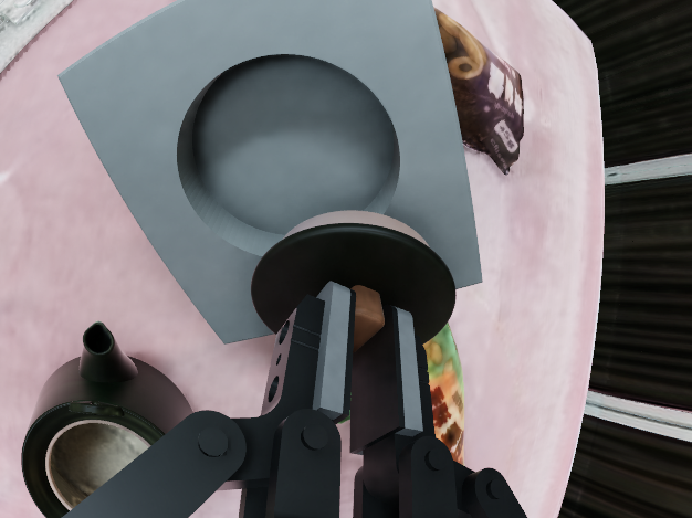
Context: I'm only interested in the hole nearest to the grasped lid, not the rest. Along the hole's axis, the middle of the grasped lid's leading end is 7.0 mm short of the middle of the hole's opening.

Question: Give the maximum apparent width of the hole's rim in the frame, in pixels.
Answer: 224 px

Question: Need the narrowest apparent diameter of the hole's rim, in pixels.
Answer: 204 px

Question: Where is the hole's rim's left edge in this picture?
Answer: (177, 165)

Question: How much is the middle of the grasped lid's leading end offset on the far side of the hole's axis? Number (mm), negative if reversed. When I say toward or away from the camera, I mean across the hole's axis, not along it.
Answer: 31.4

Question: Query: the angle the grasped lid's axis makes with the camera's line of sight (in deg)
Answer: 47°

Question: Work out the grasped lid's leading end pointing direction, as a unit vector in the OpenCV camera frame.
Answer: [0.02, -0.68, 0.74]

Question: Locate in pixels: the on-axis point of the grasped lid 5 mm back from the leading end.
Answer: (353, 285)

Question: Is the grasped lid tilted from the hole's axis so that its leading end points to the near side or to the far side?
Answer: Near side

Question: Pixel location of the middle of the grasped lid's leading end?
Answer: (354, 274)

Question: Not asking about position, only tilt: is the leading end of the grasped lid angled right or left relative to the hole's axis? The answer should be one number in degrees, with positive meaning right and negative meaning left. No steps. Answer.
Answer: 4

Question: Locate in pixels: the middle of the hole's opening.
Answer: (285, 169)

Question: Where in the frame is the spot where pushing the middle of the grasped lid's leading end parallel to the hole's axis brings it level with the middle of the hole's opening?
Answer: (353, 260)
